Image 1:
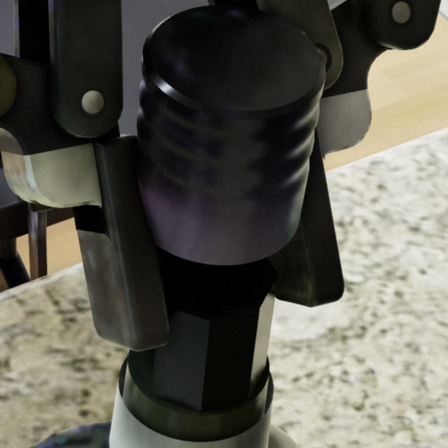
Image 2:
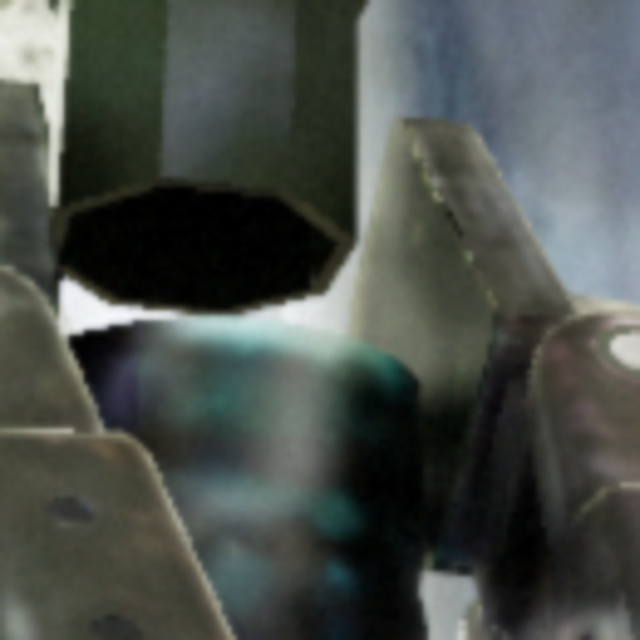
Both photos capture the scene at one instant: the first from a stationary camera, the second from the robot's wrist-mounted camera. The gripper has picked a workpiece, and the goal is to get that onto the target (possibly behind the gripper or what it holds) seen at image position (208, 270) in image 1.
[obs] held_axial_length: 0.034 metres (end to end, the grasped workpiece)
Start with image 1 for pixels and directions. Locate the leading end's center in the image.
(215, 206)
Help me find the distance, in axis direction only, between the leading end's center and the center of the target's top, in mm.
13 mm
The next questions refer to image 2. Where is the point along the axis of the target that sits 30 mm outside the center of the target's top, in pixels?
(182, 611)
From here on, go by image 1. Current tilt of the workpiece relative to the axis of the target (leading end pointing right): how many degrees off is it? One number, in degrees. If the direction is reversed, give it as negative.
-1
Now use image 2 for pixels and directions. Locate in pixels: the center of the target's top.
(195, 252)
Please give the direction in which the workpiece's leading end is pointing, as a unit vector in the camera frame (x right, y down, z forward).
[0.08, -0.92, 0.39]
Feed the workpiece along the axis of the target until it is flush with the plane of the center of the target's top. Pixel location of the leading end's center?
(218, 240)
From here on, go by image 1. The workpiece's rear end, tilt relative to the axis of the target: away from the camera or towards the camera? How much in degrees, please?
0°
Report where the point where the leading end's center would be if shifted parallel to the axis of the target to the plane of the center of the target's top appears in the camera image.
(209, 260)
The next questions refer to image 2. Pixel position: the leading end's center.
(213, 395)
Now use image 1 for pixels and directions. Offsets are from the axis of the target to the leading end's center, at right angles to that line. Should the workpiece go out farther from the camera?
No
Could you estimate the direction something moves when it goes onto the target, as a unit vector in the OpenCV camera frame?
[-0.14, 0.69, 0.71]
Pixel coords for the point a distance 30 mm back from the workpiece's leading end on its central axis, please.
(232, 74)
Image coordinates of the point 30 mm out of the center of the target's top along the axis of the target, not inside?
(221, 145)
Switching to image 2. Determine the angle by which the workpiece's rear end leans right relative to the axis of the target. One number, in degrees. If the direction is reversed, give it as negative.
1
